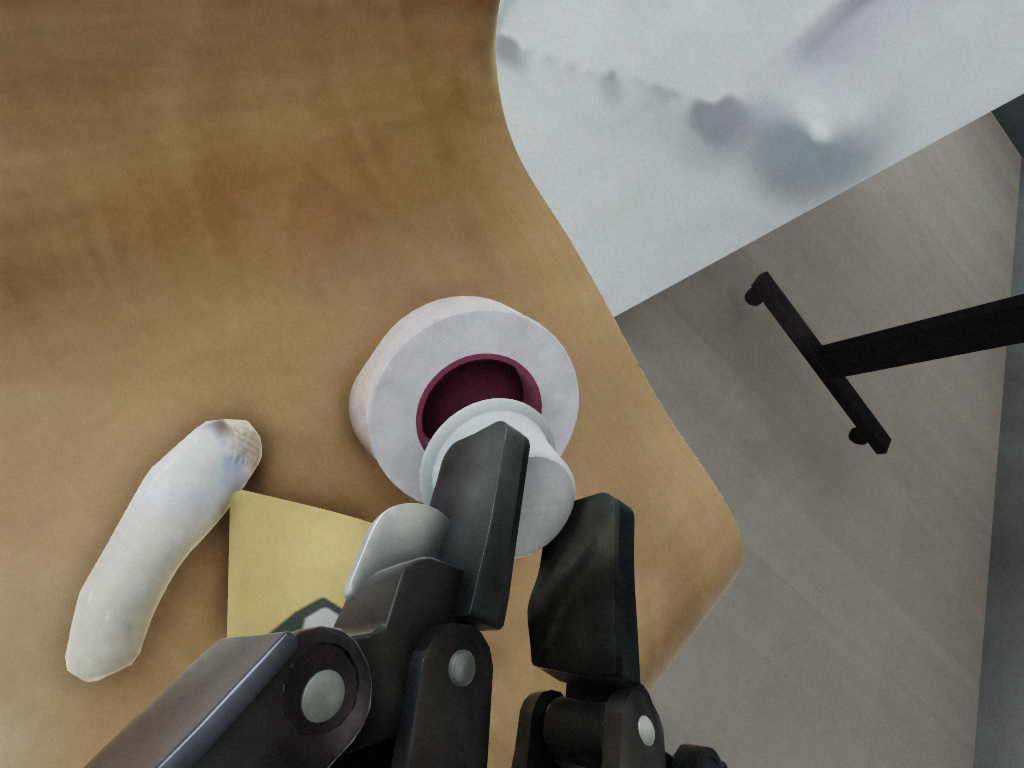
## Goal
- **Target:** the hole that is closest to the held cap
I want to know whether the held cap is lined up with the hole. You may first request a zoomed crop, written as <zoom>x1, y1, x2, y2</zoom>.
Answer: <zoom>300, 280, 640, 620</zoom>
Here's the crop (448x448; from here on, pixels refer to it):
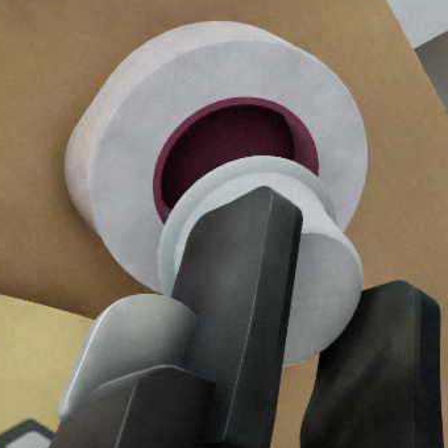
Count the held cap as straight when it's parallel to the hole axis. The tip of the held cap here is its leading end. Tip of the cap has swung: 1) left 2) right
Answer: 1
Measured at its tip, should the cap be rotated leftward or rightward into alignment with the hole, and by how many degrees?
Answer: Rightward, 4°
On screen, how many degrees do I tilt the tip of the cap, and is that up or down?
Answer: 3°, up
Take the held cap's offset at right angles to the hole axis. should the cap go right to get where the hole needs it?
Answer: yes
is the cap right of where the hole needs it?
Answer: no
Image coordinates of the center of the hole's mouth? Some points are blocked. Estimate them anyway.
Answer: [239, 180]
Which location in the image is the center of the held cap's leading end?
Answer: [251, 246]
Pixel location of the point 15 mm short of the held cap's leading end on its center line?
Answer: [280, 281]
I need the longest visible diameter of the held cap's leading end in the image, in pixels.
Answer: 194
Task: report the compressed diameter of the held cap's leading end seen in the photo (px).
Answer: 161
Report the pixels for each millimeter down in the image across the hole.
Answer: 3.6
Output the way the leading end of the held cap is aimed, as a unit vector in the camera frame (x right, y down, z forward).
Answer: [-0.40, -0.26, 0.88]
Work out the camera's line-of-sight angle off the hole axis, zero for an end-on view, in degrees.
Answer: 28
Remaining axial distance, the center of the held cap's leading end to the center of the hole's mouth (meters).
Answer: 0.0331 m
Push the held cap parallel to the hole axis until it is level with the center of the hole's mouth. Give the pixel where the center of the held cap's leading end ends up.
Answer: [213, 183]
